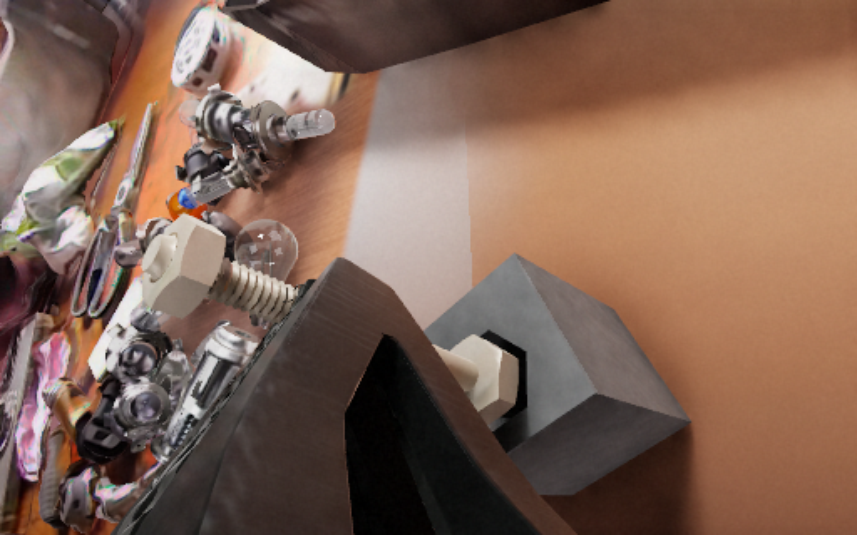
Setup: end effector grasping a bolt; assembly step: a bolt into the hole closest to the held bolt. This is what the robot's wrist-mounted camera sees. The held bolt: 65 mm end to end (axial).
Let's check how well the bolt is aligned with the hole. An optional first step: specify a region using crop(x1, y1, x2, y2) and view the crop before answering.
crop(170, 75, 630, 535)
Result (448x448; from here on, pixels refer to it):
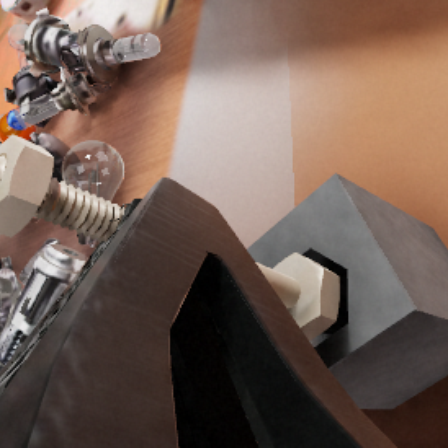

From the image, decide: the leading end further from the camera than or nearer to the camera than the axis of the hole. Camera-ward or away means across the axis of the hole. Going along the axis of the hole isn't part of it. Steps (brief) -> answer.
Leading end at (309, 301), hole at (309, 297)
Gap along the axis ≈ 3.7 mm
Pushed straight in, it lands at (319, 304)
Its miss has a component of 11.1 px nearer to the camera
Scale that way ≈ 4.02 px/mm
Offset = 11.1 / 4.02 = 2.8 mm
Answer: nearer

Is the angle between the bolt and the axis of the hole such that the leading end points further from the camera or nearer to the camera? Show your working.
Leading end at (309, 301)
50 mm back along its center line: (90, 215)
If it were straight, that would be at (93, 247)
The difference has a component of 14.5 px further from the camera
At about 3.85 px/mm, that's 14.5 / 3.85 = 3.8 mm
Its tail end leans asin(3.8 / 50) = 4° that way, so its leading end points nearer to the camera
Answer: nearer

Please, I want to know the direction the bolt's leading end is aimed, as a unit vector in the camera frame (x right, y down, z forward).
[0.68, 0.37, 0.63]
